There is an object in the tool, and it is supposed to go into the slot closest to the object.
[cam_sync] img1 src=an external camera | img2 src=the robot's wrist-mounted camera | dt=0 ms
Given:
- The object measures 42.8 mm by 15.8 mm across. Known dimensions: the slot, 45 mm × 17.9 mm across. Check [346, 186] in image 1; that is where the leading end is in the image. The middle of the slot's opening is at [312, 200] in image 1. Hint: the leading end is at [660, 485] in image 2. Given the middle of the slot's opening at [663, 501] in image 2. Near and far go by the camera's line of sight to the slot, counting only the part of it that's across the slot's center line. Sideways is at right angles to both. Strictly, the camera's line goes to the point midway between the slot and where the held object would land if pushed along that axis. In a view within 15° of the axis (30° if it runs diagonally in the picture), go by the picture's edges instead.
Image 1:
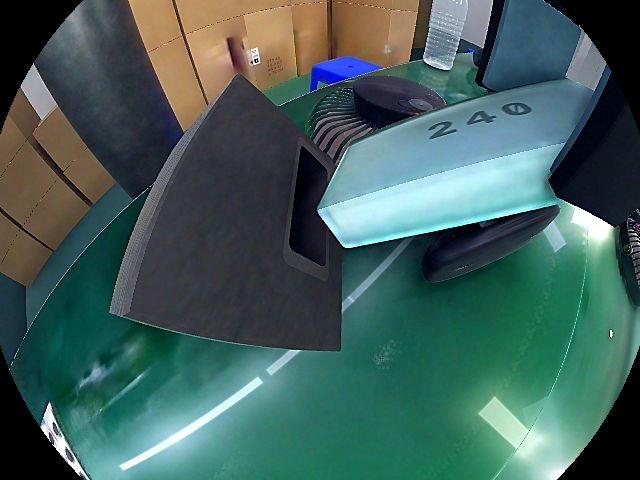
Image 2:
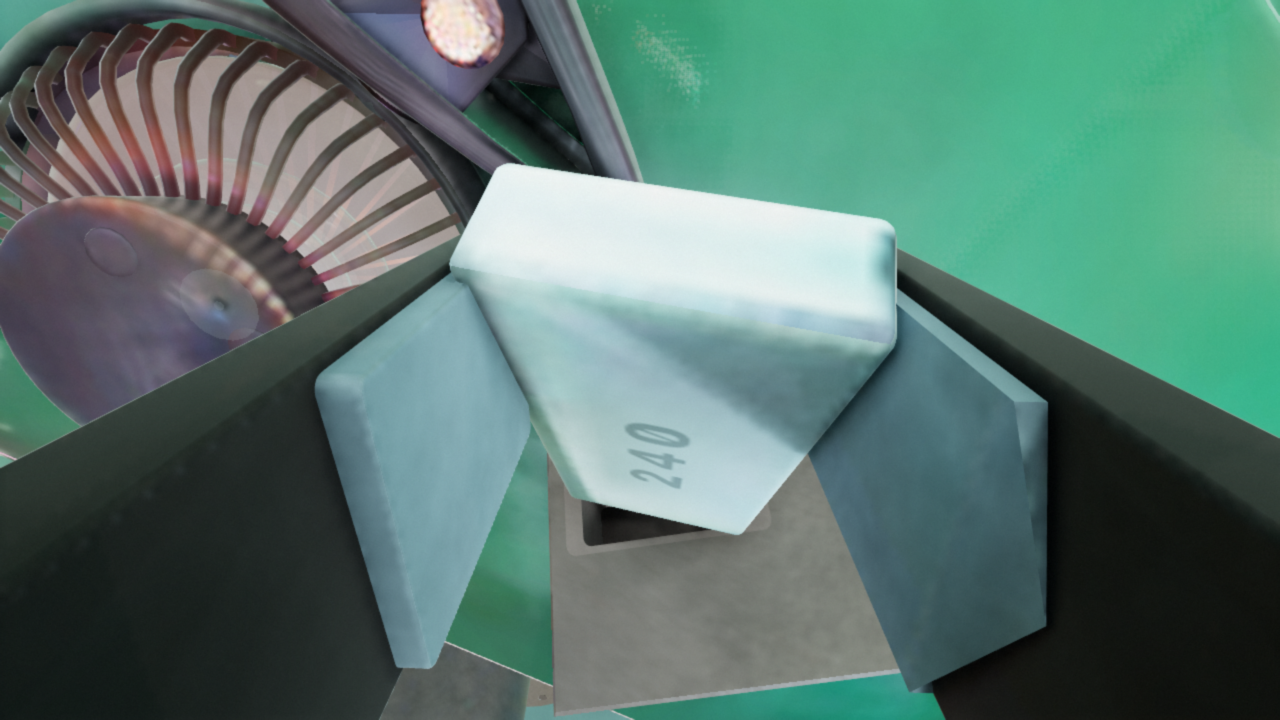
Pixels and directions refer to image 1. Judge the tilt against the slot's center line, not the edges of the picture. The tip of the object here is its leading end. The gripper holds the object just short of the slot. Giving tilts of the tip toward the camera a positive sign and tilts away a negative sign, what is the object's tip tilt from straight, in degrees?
-4°
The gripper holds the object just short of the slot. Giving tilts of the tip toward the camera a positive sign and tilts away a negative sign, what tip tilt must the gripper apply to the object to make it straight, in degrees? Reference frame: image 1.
+4°
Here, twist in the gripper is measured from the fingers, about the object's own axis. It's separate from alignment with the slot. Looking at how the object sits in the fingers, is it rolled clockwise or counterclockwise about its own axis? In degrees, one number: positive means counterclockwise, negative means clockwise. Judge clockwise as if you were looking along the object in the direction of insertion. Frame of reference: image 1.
-11
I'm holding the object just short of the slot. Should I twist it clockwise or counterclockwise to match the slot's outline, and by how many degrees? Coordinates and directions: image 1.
Counterclockwise, 19 degrees.
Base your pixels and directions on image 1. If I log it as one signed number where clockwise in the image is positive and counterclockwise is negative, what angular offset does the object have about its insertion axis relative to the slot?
19°
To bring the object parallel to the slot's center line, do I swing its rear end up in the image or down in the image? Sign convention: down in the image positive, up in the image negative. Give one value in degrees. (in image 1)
-3
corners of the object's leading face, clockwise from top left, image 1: [348, 140], [367, 172], [343, 251], [312, 210]
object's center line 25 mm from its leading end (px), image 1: [420, 162]
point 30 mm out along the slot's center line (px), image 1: [391, 167]
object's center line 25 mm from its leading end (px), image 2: [662, 453]
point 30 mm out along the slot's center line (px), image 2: [654, 467]
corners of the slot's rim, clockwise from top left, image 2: [580, 480], [739, 457], [754, 523], [583, 547]
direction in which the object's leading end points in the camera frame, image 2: [0.02, 0.48, 0.88]
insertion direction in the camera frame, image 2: [0.11, 0.48, 0.87]
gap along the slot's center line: 14 mm
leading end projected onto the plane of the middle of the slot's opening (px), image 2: [664, 500]
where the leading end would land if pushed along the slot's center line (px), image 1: [312, 201]
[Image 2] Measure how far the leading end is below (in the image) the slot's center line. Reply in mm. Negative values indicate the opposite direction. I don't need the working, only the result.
0
